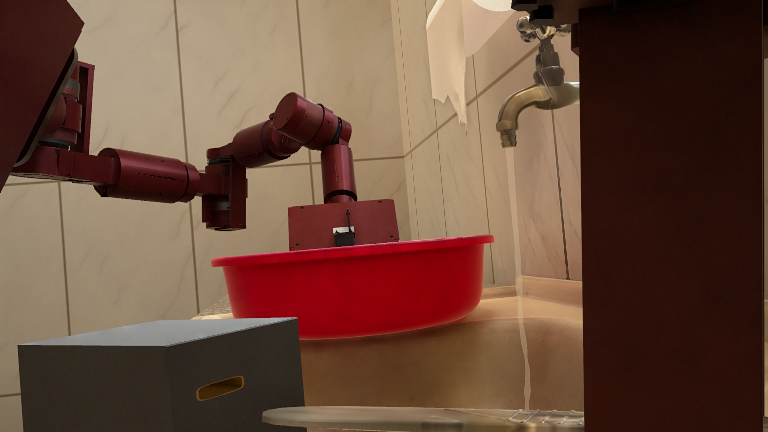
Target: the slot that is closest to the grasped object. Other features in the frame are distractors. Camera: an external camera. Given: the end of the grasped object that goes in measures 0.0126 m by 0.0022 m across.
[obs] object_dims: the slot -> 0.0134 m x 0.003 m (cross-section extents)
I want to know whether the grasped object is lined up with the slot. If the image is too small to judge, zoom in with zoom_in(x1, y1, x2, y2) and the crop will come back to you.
zoom_in(110, 42, 500, 432)
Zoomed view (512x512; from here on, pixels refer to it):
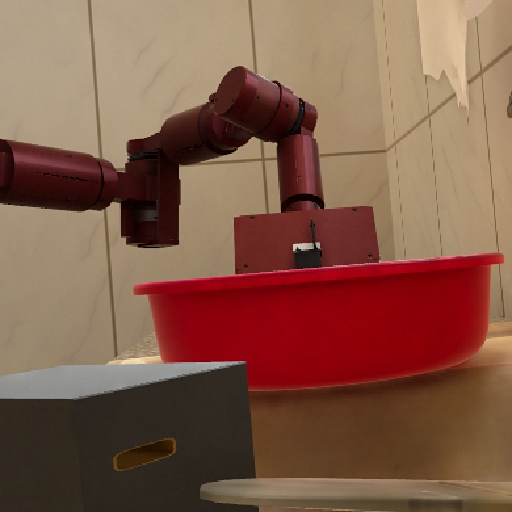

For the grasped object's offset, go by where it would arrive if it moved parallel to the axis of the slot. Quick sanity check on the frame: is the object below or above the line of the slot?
Below

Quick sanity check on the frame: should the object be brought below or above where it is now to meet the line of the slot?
Above

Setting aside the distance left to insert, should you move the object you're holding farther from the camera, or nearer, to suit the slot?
Farther

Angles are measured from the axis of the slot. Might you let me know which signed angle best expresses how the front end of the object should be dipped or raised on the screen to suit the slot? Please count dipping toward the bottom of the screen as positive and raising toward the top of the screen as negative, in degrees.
-2°

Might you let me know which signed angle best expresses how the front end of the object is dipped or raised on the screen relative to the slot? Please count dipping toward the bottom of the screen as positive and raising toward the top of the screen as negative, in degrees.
+2°

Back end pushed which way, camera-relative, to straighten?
Toward the camera.

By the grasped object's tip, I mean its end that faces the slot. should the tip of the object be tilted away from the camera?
yes
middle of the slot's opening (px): (145, 454)
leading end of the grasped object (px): (203, 489)
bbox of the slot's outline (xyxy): [116, 439, 173, 469]
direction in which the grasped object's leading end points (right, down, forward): [-0.87, 0.11, 0.49]
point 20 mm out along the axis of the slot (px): (234, 458)

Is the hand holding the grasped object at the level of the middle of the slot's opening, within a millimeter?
no
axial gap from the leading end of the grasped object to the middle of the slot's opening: 0.015 m
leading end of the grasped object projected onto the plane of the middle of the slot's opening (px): (135, 483)
